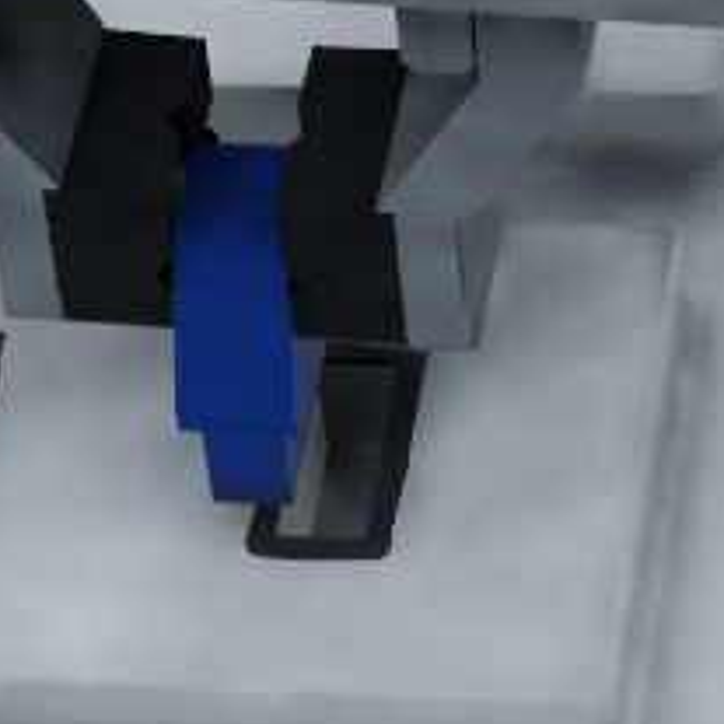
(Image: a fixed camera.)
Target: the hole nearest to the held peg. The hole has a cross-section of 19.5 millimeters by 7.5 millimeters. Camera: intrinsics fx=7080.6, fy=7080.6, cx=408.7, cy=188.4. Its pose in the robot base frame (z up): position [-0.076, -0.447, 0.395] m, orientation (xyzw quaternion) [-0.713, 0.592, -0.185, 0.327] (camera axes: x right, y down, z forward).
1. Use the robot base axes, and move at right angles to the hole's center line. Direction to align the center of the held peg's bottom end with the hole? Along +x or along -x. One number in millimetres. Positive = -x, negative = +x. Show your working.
Move right ≈ 4.9 mm, along [0.38, -0.92, 0.00]
Move to the far side ≈ 0.7 mm, along [0.92, 0.38, 0.00]
x: 4.9 × 0.38 + 0.7 × 0.92 = 2.5 mm
Answer: -2.5
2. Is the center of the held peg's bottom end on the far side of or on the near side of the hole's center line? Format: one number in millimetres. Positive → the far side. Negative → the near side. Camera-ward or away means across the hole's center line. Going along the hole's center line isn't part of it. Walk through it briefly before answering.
Lower end at (270, 418), hole at (338, 446)
Gap along the axis ≈ 5.7 mm
Pushed straight in, it lands at (280, 465)
Its miss has a component of 6.4 px to the near side
Scale that way ≈ 9.17 px/mm
Offset = 6.4 / 9.17 = 0.7 mm
Answer: -0.7
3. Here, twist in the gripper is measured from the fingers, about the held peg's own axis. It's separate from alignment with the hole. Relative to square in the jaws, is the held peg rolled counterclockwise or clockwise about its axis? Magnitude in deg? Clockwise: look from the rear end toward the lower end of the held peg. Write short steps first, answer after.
Across its lower end, its midline runs from (230, 416) to (311, 420)
Square in the fingers, that would run from (230, 415) to (310, 420)
So it's rolled about 2° counterclockwise
Answer: Counterclockwise, 2°
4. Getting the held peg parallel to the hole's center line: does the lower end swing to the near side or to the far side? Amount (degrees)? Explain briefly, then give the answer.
If it were straight, the held peg would be seen about 43° from end-on
It's seen about 43° from end-on
Its rear end leans 43 - 43 = 0°
Answer: 0°
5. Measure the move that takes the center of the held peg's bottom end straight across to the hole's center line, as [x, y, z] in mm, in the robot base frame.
[2.5, -4.2, 0.0]
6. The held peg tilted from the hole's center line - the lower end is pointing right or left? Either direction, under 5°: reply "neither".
neither
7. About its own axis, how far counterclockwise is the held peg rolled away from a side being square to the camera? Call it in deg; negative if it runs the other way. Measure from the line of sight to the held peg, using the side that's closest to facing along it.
-15
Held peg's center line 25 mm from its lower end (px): (238, 200)
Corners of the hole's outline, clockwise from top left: (311, 356), (401, 358), (365, 539), (273, 536)
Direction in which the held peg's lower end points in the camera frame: [0.08, 0.70, 0.71]
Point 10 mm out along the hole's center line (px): (321, 364)
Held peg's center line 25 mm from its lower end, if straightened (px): (226, 205)
